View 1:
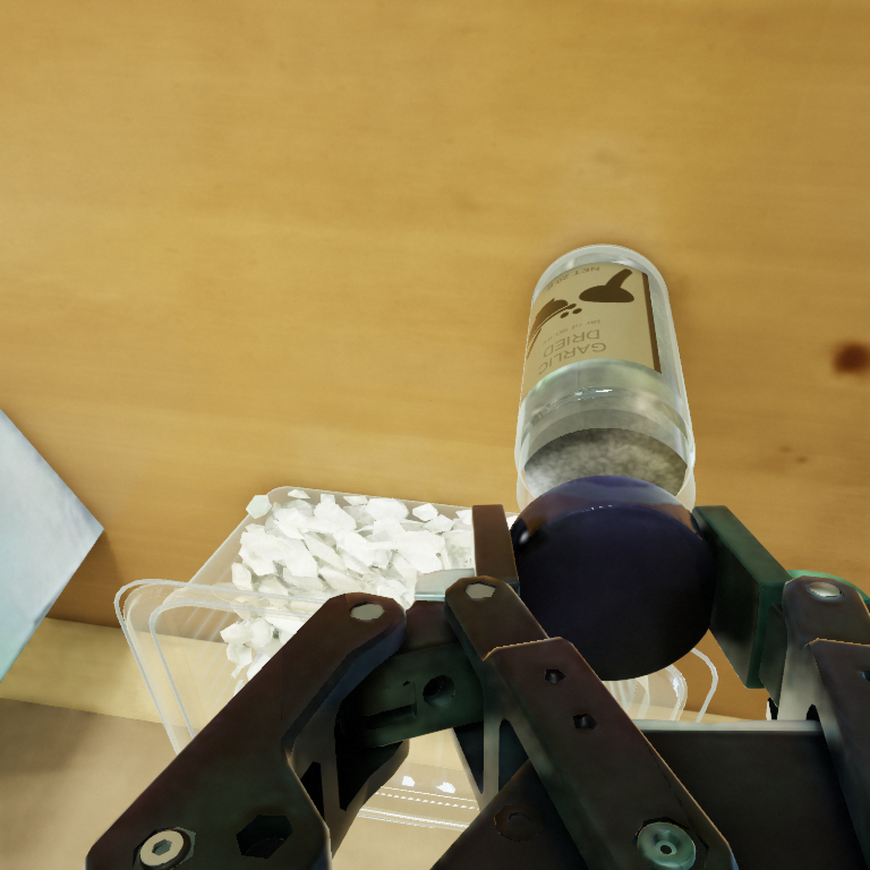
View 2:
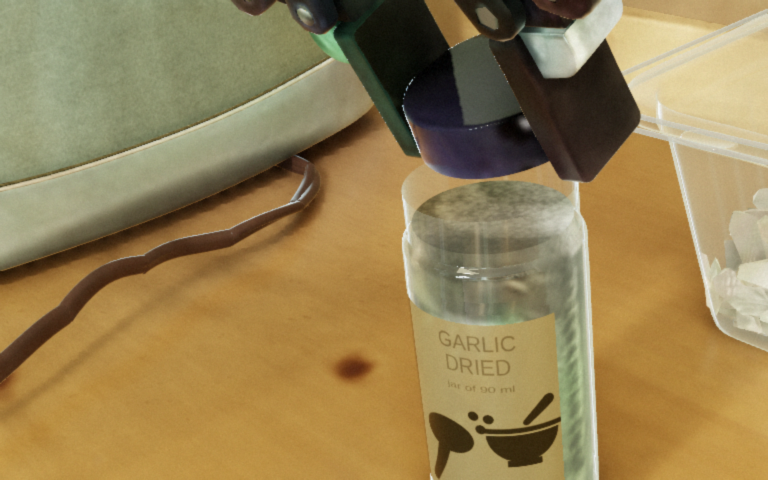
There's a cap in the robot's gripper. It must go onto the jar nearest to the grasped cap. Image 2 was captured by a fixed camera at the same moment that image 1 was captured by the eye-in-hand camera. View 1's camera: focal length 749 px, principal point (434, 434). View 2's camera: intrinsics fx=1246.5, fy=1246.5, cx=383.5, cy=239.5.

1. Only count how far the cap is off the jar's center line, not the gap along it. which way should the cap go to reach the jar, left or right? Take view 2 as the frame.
left

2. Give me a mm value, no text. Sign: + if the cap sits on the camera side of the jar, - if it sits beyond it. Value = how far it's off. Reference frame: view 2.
-7.6

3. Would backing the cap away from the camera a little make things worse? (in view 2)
Yes

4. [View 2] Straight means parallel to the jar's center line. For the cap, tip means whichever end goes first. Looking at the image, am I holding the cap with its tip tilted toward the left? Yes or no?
No

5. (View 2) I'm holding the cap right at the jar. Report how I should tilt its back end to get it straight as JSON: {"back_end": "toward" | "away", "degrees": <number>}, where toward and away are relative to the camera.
{"back_end": "away", "degrees": 7}

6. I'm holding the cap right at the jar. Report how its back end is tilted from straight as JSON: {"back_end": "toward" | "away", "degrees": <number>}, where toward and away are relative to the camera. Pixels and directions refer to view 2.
{"back_end": "toward", "degrees": 7}

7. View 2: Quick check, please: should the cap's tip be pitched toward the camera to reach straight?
Yes
